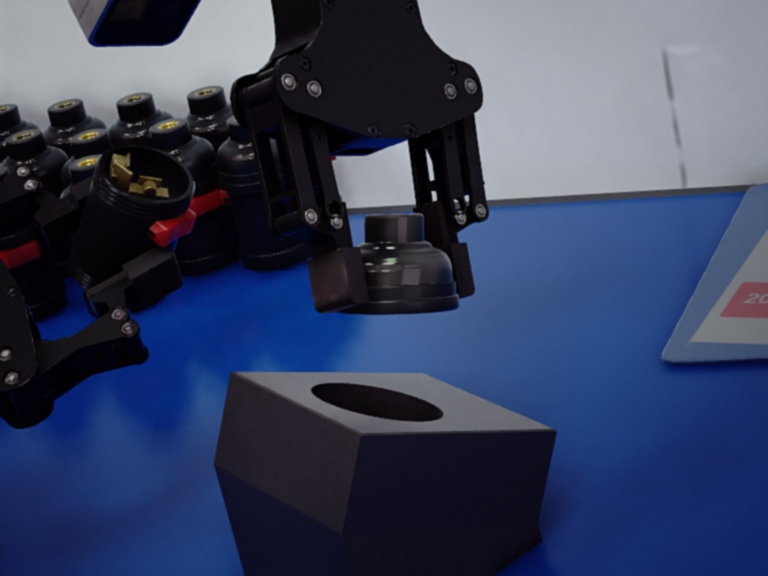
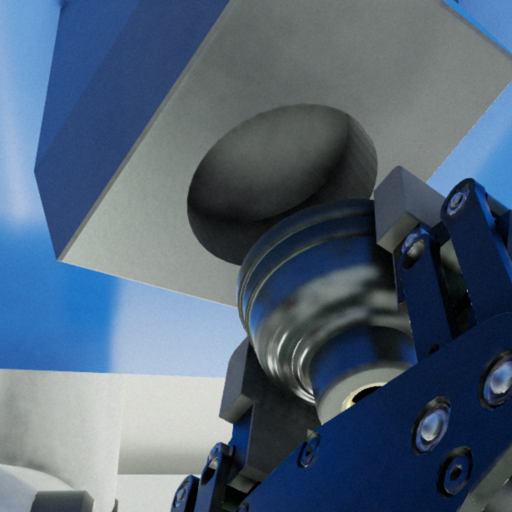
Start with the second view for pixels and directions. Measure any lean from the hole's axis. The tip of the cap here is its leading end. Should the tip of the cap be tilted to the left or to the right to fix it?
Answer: The tip should be tilted to the left.
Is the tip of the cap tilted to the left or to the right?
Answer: The tip is tilted to the right.
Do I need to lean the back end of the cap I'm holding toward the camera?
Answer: No.
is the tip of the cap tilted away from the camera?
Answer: yes
